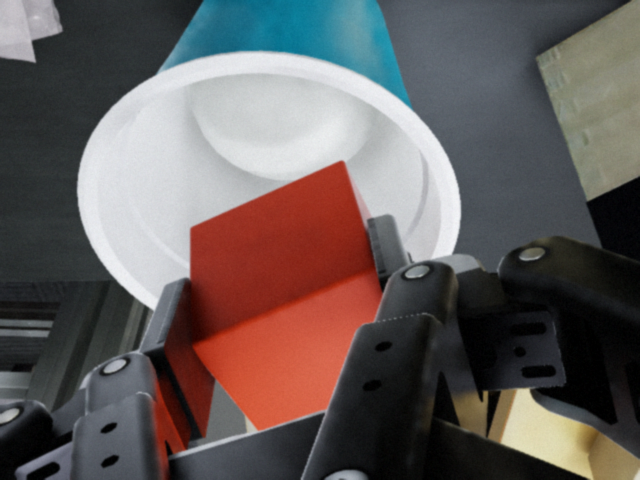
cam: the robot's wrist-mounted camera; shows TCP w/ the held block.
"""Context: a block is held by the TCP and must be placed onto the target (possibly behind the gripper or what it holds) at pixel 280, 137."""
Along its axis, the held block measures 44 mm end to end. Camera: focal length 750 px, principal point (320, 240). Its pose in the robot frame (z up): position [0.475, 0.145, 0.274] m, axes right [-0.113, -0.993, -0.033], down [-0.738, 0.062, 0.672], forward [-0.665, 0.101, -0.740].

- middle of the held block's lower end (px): (299, 251)
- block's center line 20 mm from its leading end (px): (308, 300)
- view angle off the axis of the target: 35°
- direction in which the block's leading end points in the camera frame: [-0.13, -0.60, 0.79]
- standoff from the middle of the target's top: 42.9 mm
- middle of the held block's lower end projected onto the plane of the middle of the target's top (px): (307, 158)
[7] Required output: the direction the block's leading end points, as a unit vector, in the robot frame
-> [-0.07, 0.18, -0.98]
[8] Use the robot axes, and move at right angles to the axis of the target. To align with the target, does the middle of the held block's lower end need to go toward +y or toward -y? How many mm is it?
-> +y, 7.3 mm
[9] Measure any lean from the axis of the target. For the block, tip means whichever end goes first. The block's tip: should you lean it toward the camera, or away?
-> toward
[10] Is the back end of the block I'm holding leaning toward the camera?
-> Yes.
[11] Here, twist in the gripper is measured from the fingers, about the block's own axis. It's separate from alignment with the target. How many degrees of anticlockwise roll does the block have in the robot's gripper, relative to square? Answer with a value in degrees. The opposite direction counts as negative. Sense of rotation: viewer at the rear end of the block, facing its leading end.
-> 7
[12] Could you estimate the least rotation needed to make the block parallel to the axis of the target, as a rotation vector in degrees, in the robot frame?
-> [-10, -4, 0]
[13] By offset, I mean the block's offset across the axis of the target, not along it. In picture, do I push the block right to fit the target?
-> No
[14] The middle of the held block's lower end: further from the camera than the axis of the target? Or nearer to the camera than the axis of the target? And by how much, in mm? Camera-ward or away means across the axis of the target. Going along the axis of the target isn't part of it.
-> further, 6.8 mm
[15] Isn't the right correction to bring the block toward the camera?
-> Yes
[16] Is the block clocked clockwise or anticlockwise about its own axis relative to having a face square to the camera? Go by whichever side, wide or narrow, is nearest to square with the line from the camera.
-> anticlockwise
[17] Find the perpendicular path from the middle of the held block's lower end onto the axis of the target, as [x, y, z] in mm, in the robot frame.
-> [8.6, 7.3, 0.0]
